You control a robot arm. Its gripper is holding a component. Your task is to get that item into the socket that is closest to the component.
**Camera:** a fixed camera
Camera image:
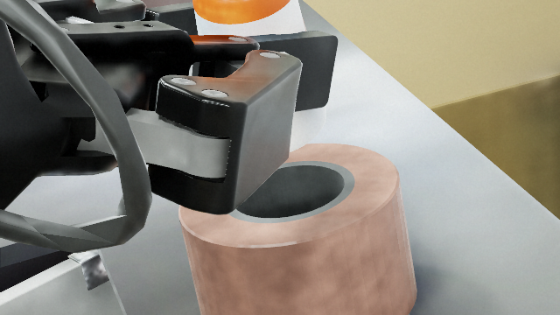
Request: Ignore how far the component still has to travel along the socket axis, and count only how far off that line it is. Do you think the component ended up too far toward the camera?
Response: Yes

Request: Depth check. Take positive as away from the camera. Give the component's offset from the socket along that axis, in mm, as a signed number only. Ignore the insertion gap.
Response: -1.3

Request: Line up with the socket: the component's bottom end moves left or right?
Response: right

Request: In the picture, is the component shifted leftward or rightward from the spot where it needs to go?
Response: It's shifted leftward.

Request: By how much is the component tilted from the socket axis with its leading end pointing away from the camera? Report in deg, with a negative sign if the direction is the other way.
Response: +12.7

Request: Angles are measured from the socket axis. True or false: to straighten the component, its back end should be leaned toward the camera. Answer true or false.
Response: false
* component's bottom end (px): (270, 125)
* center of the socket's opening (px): (288, 190)
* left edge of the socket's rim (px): (231, 201)
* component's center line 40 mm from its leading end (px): (247, 13)
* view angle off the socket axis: 64.5°
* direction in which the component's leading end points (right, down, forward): [0.16, 0.78, 0.60]
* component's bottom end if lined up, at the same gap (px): (275, 122)
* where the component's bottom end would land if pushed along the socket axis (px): (283, 193)
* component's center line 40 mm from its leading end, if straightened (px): (247, 0)
